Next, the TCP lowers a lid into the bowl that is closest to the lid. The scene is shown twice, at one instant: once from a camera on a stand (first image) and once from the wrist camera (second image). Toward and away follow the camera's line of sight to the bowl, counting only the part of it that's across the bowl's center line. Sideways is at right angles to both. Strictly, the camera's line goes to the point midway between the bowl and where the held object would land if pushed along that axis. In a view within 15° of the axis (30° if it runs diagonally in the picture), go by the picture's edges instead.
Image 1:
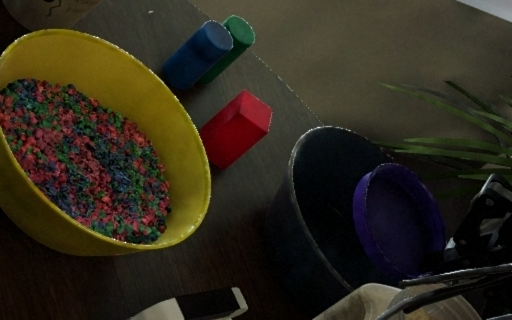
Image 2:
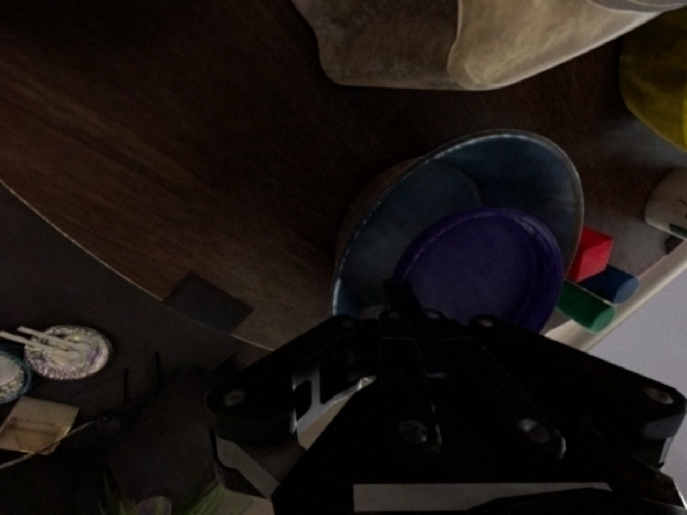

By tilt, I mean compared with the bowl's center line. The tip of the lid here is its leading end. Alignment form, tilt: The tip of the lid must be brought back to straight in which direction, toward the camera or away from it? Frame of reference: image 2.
The tip must be brought back 12° toward the camera.

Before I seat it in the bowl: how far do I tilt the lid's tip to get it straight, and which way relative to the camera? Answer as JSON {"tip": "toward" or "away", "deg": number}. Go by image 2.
{"tip": "toward", "deg": 12}

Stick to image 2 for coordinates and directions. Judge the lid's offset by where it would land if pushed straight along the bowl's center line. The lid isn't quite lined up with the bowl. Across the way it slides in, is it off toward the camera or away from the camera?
toward

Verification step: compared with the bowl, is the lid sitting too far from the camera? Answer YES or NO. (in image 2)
NO
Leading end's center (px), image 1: (391, 226)
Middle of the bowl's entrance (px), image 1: (373, 220)
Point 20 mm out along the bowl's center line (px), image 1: (390, 207)
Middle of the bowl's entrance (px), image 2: (464, 283)
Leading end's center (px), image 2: (464, 287)
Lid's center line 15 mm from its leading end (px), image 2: (480, 300)
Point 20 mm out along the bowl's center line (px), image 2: (488, 301)
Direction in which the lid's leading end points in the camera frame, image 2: [-0.19, -0.34, 0.92]
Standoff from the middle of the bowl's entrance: 12.0 mm
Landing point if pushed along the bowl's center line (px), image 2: (451, 276)
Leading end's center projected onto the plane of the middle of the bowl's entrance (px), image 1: (381, 234)
